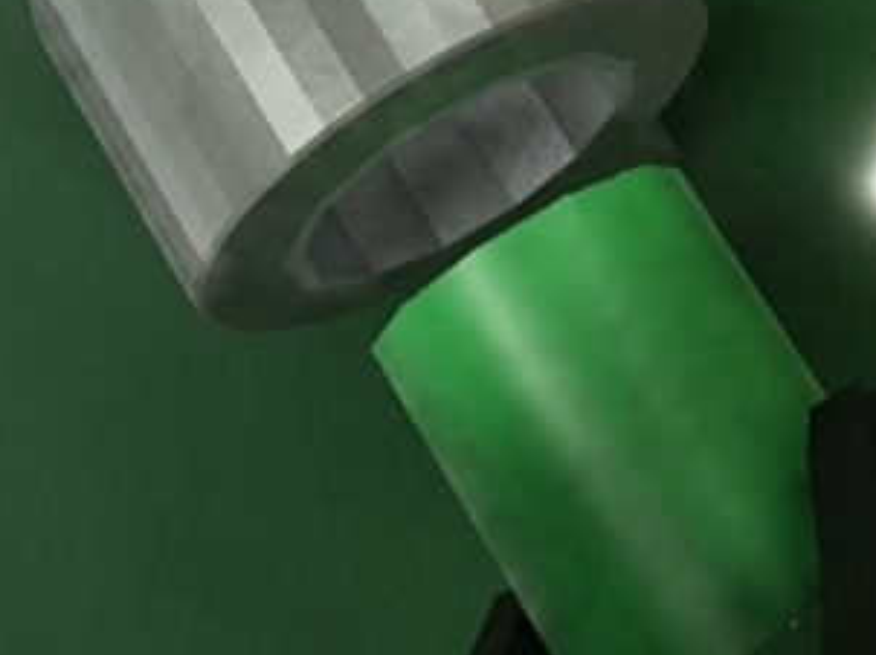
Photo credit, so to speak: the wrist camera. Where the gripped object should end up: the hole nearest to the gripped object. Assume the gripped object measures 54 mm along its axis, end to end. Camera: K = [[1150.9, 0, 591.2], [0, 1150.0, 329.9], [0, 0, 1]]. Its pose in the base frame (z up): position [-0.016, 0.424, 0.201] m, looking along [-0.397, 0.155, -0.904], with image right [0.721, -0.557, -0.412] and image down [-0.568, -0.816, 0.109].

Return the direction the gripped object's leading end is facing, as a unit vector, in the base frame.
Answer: [0.05, 1.00, 0.00]
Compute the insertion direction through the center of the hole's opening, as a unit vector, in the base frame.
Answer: [0.04, 1.00, 0.00]
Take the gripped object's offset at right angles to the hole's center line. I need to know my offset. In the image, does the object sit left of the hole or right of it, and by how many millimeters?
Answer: Right of it, 0.8 mm
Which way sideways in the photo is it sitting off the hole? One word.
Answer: right
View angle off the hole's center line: 72.4 degrees
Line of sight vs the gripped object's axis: 78.0 degrees
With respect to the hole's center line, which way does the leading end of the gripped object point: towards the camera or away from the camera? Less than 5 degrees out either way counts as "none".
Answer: none
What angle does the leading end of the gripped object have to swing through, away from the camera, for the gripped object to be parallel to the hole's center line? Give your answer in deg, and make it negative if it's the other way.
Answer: 0.4
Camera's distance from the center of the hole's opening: 15.3 cm
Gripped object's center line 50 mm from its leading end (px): (728, 591)
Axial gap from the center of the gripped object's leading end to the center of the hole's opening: 13.2 mm
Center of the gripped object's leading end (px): (527, 265)
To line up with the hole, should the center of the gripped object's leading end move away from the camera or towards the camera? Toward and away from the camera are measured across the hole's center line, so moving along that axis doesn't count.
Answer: Towards
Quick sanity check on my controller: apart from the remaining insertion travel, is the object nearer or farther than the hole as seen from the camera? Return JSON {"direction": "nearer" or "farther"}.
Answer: {"direction": "farther"}
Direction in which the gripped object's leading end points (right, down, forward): [-0.52, -0.84, 0.13]
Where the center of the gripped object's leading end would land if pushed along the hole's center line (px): (477, 185)
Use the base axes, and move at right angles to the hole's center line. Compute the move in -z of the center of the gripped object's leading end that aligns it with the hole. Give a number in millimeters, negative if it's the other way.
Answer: -4.5
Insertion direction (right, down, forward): [-0.53, -0.84, 0.14]
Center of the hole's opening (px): (466, 179)
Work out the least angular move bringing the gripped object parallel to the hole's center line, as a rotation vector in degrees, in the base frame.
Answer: [0, 0, 0]
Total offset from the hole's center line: 4.7 mm
